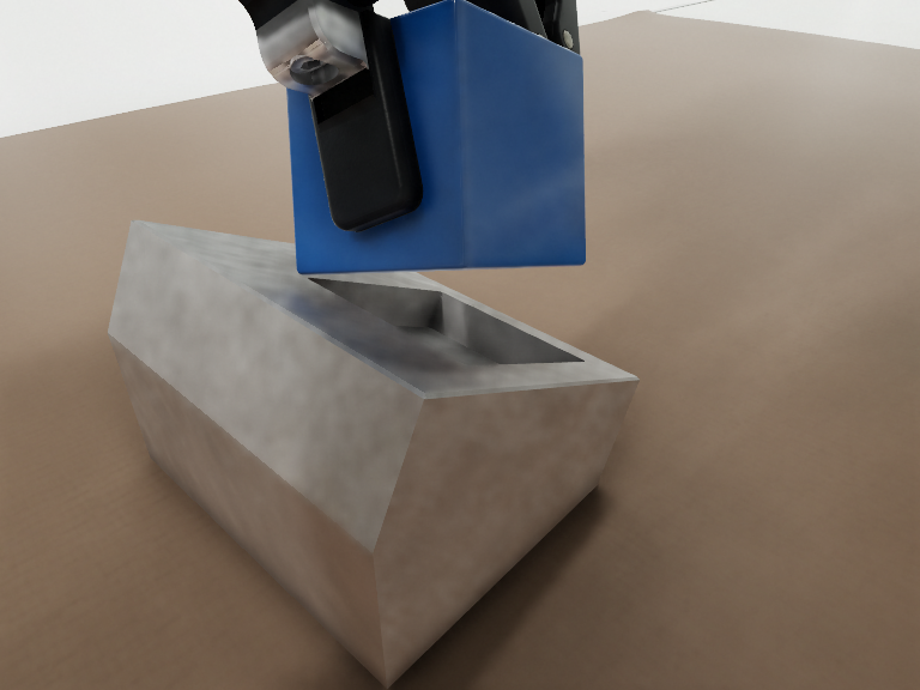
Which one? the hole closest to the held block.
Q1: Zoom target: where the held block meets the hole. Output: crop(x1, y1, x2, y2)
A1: crop(130, 0, 680, 550)
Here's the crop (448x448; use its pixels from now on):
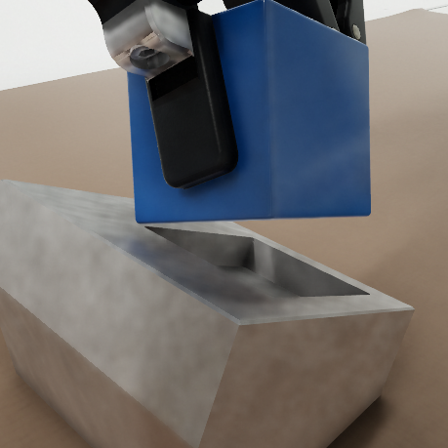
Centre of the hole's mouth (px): (261, 261)
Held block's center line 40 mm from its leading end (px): (251, 77)
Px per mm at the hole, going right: 3.2
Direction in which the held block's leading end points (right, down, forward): [0.03, 0.99, 0.10]
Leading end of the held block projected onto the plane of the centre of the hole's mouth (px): (242, 262)
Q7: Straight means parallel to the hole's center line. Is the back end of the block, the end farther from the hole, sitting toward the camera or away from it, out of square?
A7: Away from it
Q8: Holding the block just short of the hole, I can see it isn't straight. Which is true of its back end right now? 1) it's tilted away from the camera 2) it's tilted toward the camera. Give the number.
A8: 1
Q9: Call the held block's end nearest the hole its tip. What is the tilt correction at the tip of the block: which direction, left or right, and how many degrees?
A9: Left, 20°
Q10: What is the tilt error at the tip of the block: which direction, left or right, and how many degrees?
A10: Right, 20°
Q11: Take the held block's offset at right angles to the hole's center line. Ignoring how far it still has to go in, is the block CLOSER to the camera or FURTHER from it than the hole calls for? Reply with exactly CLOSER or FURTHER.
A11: CLOSER
